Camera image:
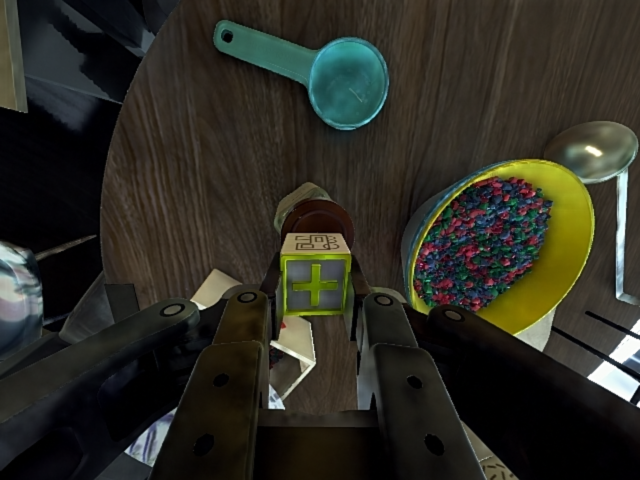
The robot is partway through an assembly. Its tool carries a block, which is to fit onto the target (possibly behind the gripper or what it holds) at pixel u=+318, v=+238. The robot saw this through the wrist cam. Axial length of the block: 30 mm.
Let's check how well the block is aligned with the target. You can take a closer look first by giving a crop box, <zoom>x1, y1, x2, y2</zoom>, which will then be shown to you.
<zoom>220, 170, 390, 340</zoom>
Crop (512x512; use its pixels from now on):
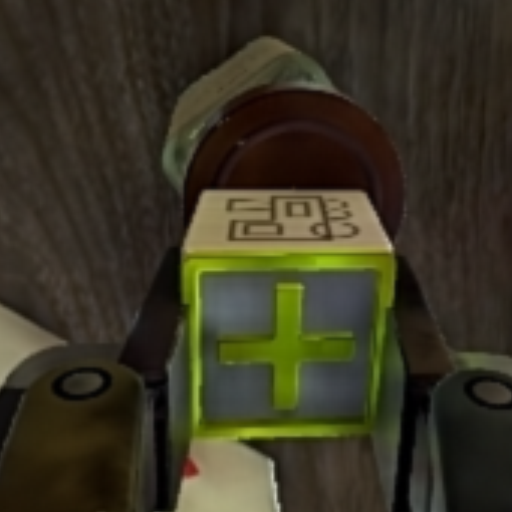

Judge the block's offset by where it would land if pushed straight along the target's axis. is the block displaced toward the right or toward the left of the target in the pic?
toward the left

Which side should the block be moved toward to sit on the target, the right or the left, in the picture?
right

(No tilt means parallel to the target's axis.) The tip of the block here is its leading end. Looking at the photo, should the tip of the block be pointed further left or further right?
It should be pointed further left.

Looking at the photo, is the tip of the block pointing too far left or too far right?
It's pointing too far right.

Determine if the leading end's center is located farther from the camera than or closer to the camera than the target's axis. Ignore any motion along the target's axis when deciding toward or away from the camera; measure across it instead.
Farther

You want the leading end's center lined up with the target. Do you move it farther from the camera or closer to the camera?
Closer

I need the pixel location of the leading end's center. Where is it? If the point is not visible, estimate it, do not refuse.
x=282, y=266

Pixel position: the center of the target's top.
x=296, y=206

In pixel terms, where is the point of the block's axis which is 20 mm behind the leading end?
x=284, y=318

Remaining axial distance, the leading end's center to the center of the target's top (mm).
10.5 mm

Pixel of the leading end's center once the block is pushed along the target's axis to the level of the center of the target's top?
x=277, y=246

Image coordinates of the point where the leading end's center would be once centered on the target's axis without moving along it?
x=304, y=223

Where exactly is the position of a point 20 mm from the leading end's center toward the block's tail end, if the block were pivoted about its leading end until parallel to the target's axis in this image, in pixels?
x=297, y=316
